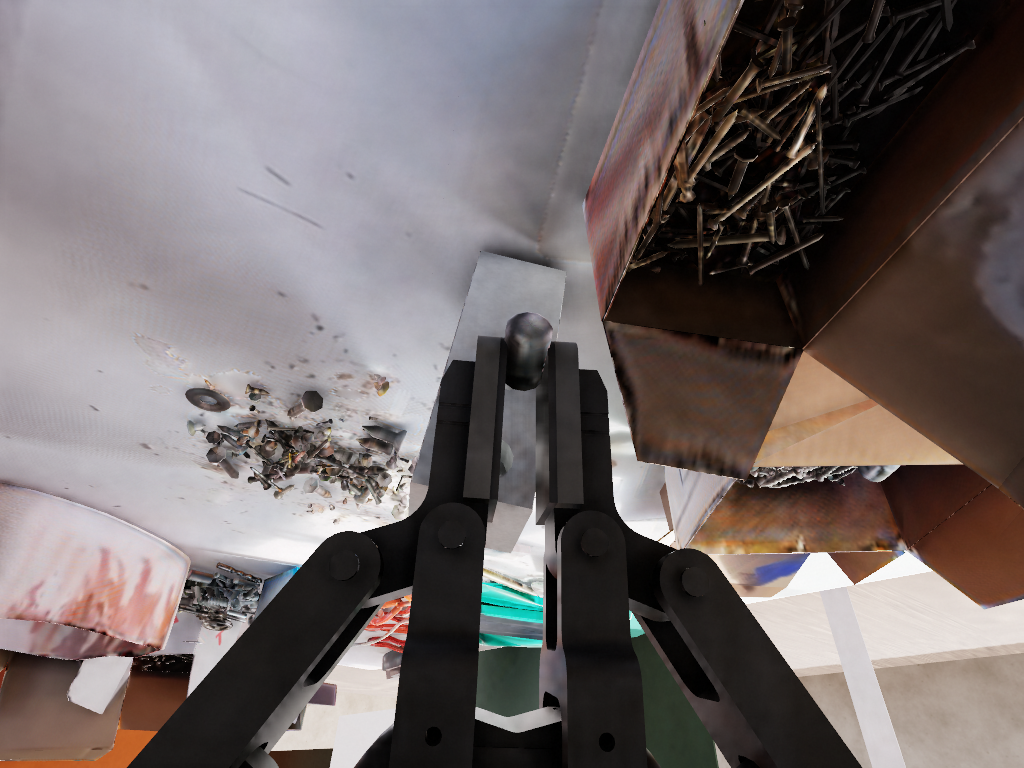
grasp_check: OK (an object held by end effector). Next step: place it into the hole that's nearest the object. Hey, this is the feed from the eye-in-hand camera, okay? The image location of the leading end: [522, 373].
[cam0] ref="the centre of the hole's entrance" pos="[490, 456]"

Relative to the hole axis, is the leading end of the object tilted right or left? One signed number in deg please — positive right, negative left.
5

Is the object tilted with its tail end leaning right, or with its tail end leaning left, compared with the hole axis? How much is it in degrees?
5° left

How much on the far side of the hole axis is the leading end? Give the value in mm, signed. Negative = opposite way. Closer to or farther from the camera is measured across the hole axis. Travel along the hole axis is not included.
10

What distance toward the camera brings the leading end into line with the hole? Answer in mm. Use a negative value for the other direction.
10

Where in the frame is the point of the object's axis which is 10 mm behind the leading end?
[526, 346]

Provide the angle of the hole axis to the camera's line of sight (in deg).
29

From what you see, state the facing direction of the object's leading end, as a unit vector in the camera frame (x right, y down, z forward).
[-0.08, 0.58, 0.81]

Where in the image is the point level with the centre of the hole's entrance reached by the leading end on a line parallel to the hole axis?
[504, 427]
